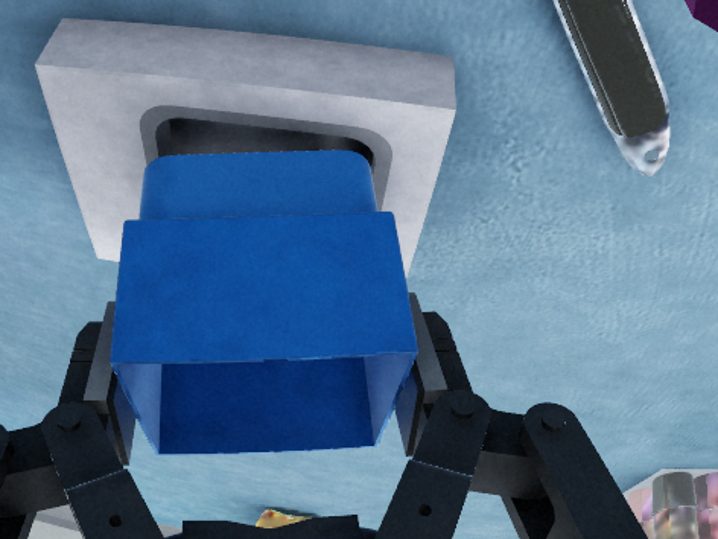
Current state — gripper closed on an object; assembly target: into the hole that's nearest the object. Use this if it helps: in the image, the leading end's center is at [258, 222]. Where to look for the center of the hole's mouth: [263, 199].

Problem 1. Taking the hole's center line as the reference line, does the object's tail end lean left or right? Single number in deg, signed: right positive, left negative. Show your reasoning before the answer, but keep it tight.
Leading end at [258, 222]
50 mm back along its center line: [264, 386]
If it were straight, that would be at [223, 384]
The difference has a component of 40.4 px right
At about 4.13 px/mm, that's 40.4 / 4.13 = 9.8 mm
Its tail end leans asin(9.8 / 50) = 11° that way, so its leading end points left
So: 11
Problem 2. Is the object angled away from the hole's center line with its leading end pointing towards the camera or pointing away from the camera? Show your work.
If it were straight, the object would be seen about 54° from end-on
It's seen about 53° from end-on
Its tail end leans 54 - 53 = 1° towards the camera, so its leading end points away from the camera
So: away
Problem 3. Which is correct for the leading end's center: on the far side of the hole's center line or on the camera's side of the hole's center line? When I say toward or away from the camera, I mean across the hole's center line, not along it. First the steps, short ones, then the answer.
Leading end at [258, 222], hole at [263, 199]
Gap along the axis ≈ 10.5 mm
Pushed straight in, it lands at [264, 193]
Its miss has a component of 5.9 px towards the camera
Scale that way ≈ 2.1 px/mm
Offset = 5.9 / 2.1 = 2.8 mm
So: camera's side
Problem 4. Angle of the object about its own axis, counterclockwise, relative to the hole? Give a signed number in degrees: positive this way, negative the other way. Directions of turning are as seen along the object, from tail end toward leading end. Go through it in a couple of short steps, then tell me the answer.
Across its leading end, its midline runs from [154, 225] to [361, 218]
Matched to the hole, that would run from [154, 224] to [361, 218]
So it's rolled about 0°
So: 0
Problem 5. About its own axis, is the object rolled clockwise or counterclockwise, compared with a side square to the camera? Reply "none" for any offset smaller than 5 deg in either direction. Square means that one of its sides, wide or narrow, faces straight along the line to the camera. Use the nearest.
none
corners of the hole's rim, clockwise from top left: [151, 114], [379, 141], [355, 268], [174, 244]
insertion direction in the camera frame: [0.16, -0.76, 0.63]
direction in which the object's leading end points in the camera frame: [-0.04, -0.76, 0.64]
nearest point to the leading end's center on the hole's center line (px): [257, 228]
